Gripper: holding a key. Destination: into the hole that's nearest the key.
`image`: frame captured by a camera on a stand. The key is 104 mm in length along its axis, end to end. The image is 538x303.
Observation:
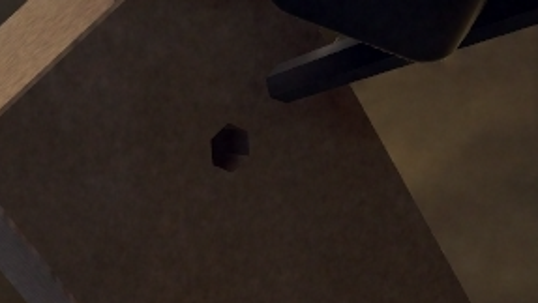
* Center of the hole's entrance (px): (230, 148)
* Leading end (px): (280, 84)
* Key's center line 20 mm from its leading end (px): (379, 49)
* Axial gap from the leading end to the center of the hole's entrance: 0.44 cm
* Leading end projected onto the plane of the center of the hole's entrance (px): (261, 83)

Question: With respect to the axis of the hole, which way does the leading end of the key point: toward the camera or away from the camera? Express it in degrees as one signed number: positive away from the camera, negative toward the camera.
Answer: 6

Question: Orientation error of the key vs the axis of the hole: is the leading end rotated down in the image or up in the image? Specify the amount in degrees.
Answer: 13° down

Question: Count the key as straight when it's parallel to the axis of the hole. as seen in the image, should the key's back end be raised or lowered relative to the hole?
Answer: it should be lowered.

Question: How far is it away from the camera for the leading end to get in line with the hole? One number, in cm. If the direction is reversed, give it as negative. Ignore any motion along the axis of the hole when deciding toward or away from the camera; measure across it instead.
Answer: -0.31
